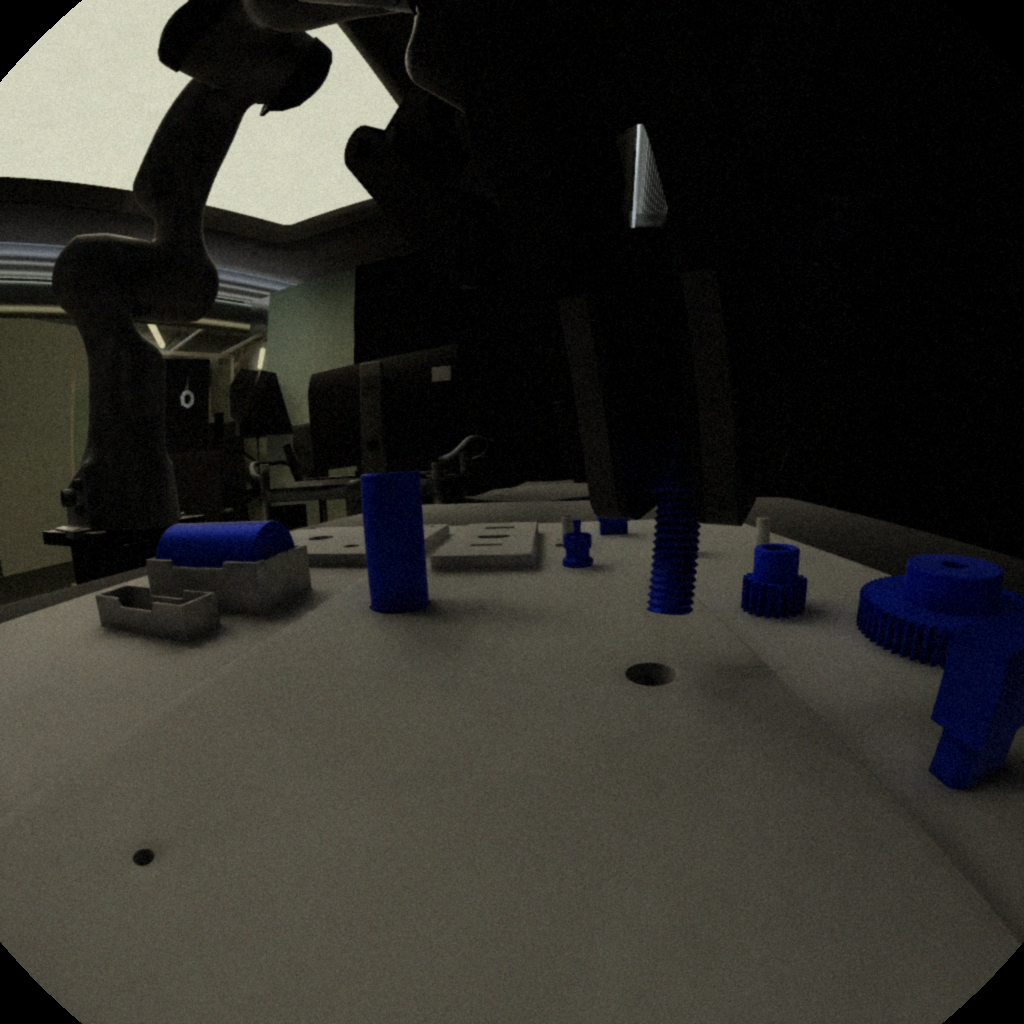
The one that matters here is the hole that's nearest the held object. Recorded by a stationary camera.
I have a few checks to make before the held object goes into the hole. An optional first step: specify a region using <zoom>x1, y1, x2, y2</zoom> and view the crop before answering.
<zoom>510, 370, 890, 750</zoom>
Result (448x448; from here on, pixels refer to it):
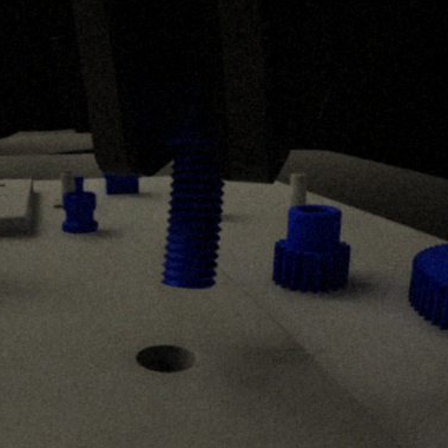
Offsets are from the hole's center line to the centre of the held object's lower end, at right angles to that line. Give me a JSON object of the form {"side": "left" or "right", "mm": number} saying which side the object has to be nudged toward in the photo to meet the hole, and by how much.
{"side": "left", "mm": 2.5}
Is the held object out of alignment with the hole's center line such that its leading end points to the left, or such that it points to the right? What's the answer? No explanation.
left
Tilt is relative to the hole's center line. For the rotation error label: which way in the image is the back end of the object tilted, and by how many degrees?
Right, 4.3°
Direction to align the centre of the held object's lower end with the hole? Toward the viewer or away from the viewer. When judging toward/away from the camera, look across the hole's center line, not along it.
toward
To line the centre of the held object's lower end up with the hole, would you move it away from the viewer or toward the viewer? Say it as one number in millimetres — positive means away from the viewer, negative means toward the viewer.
-2.5
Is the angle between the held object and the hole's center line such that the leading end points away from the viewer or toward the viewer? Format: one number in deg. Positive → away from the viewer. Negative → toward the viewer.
-9.7
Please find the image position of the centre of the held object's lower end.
(187, 284)
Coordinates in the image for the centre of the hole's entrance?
(166, 357)
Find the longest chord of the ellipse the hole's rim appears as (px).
59 px
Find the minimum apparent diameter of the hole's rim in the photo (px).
26 px
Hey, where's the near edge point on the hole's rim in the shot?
(165, 371)
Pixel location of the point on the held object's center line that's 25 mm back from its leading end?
(201, 113)
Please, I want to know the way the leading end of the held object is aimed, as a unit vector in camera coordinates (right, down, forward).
[-0.08, 1.00, -0.03]
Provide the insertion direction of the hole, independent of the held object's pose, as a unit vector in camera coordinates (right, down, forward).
[0.04, 0.99, 0.11]
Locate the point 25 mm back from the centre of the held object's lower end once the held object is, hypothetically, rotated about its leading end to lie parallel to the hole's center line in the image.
(189, 110)
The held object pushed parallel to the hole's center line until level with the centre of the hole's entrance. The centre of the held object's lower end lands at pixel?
(183, 350)
